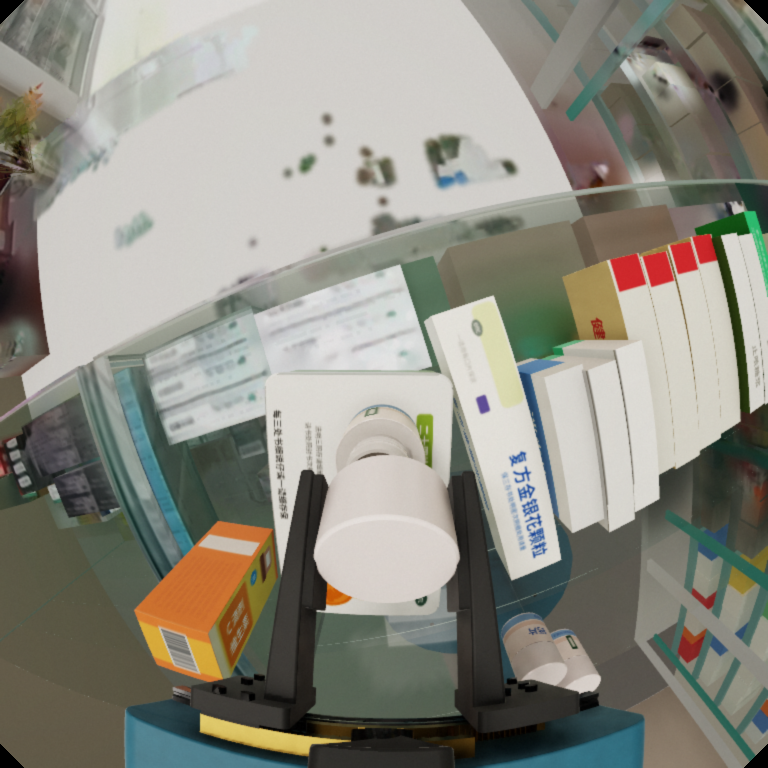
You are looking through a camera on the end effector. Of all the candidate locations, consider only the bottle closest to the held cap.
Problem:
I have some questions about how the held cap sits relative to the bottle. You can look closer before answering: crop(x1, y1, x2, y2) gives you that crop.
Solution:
crop(310, 440, 500, 630)
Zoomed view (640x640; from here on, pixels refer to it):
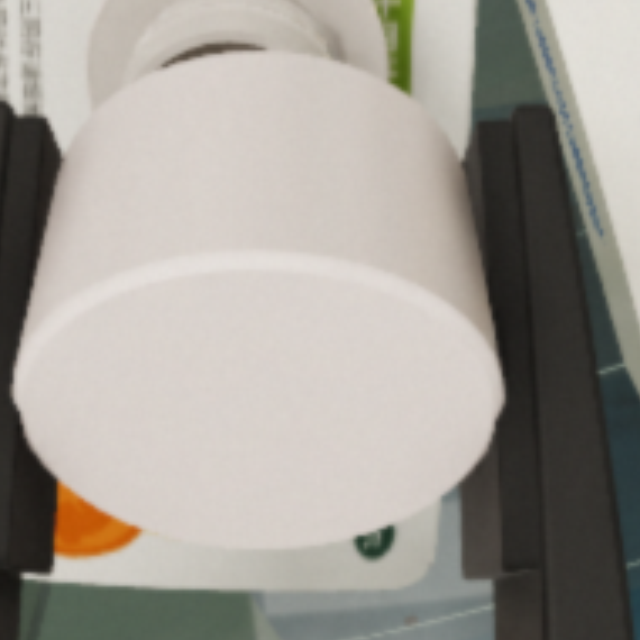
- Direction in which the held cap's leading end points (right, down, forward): [0.02, -0.40, 0.92]
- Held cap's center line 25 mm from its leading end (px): (257, 414)

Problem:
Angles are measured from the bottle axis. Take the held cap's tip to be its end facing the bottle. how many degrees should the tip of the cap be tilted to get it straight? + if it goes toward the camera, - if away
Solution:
-18°
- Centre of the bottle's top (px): (230, 139)
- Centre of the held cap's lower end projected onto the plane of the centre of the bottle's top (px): (263, 141)

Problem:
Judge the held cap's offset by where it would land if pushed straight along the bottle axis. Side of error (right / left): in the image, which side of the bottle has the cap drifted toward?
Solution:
Right

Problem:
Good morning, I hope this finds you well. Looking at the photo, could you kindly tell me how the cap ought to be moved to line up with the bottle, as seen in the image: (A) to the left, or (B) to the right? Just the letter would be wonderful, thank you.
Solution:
A
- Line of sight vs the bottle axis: 22°
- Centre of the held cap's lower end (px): (261, 215)
